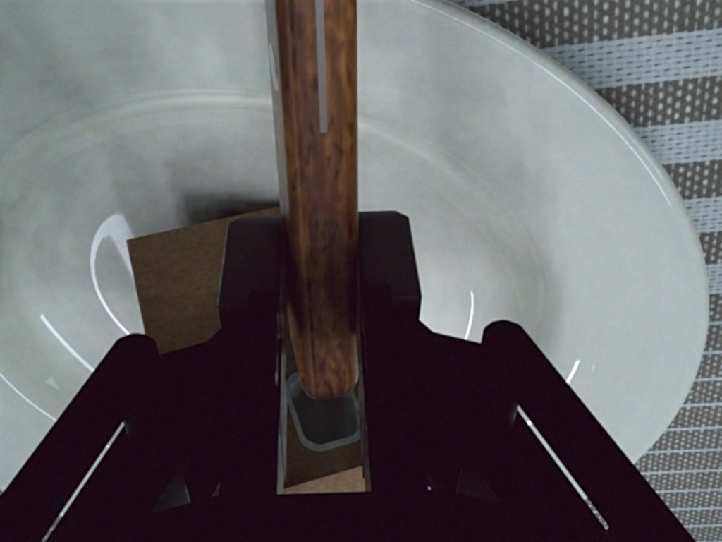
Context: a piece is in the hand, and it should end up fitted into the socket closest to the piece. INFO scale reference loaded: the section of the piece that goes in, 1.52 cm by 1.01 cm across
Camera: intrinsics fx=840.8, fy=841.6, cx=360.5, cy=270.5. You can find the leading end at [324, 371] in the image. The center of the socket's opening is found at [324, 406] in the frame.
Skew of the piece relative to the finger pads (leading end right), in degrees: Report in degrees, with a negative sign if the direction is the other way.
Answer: 0

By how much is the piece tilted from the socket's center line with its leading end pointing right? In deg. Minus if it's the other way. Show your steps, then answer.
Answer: Leading end at [324, 371]
50 mm back along its center line: [316, 148]
If it were straight, that would be at [314, 146]
The difference has a component of 2.2 px right
At about 7.41 px/mm, that's 2.2 / 7.41 = 0.3 mm
Its rear end leans asin(0.3 / 50) = 0° that way
Answer: 0

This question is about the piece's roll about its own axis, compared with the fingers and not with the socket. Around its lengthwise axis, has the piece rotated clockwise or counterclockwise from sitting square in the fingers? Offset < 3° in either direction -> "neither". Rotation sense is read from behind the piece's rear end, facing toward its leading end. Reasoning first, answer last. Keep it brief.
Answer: Across its leading end, its midline runs from [301, 375] to [347, 367]
Square in the fingers, that would run from [301, 372] to [348, 370]
So it's rolled about 10° counterclockwise
Answer: Counterclockwise

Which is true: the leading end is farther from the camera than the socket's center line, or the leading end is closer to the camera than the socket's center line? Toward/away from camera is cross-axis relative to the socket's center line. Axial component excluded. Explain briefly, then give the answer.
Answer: Leading end at [324, 371], socket at [324, 406]
Gap along the axis ≈ 13.4 mm
Pushed straight in, it lands at [326, 414]
Its miss has a component of 8.6 px closer to the camera
Scale that way ≈ 4.39 px/mm
Offset = 8.6 / 4.39 = 2.0 mm
Answer: Closer

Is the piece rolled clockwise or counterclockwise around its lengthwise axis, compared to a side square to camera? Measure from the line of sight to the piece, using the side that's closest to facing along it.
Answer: Counterclockwise

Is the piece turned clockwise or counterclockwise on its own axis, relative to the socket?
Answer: Clockwise

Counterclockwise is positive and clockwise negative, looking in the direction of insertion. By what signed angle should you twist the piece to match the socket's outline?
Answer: +5°
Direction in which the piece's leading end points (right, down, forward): [-0.01, 0.69, 0.73]
